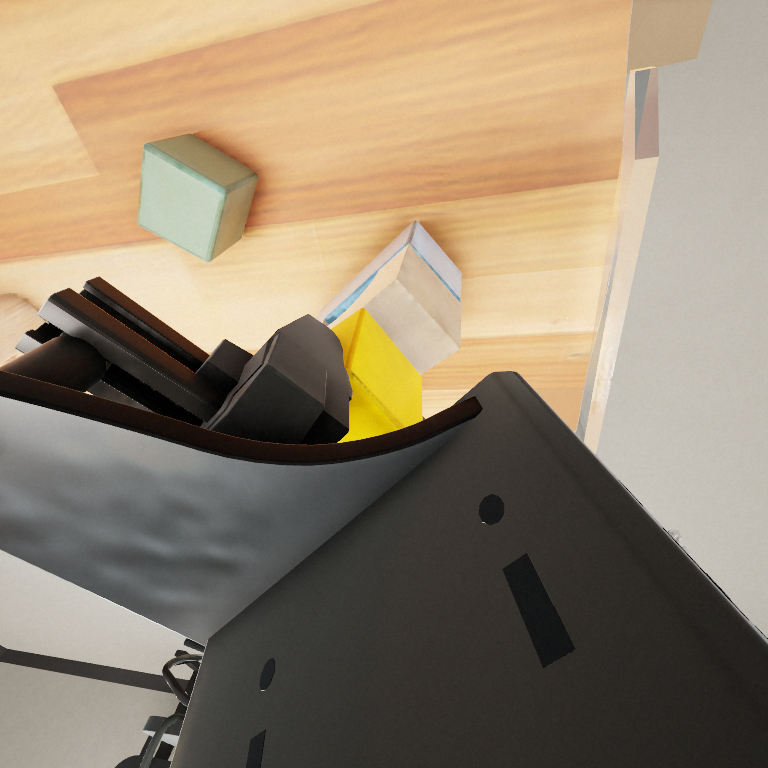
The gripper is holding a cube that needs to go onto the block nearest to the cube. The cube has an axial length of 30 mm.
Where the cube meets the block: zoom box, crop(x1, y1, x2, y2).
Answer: crop(150, 70, 580, 500)
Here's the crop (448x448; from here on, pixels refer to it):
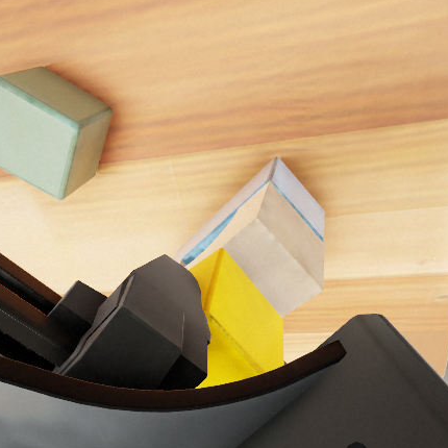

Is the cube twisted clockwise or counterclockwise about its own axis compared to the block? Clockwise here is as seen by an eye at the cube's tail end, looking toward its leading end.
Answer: clockwise

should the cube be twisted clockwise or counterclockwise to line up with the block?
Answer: counterclockwise

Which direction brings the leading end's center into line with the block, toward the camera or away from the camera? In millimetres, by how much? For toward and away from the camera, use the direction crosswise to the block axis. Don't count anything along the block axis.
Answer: away, 9 mm

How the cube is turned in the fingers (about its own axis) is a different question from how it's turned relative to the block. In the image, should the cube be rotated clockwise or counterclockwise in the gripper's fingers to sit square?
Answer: counterclockwise

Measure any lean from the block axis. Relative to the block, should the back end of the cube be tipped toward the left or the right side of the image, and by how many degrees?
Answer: Toward the left side, 4 degrees

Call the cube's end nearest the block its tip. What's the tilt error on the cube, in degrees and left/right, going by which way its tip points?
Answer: 4° left

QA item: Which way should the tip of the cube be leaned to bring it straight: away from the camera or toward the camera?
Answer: The tip should be leaned 3° toward the camera.

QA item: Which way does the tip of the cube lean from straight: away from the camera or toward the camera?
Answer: The tip leans 3° away from the camera.

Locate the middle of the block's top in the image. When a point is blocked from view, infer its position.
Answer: [218, 309]

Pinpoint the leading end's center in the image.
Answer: [215, 308]

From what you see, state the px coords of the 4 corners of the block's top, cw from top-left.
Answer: [129, 325], [256, 217], [324, 290], [191, 375]

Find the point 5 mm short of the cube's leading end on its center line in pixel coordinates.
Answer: [213, 319]

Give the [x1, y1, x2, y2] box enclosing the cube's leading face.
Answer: [145, 244, 284, 360]

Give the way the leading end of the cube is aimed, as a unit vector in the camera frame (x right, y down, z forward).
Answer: [0.07, -0.60, 0.80]

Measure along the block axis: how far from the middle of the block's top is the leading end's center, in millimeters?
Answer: 12 mm

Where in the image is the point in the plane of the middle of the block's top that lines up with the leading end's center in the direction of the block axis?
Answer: [224, 285]

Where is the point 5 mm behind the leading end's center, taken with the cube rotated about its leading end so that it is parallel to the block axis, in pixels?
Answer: [211, 319]
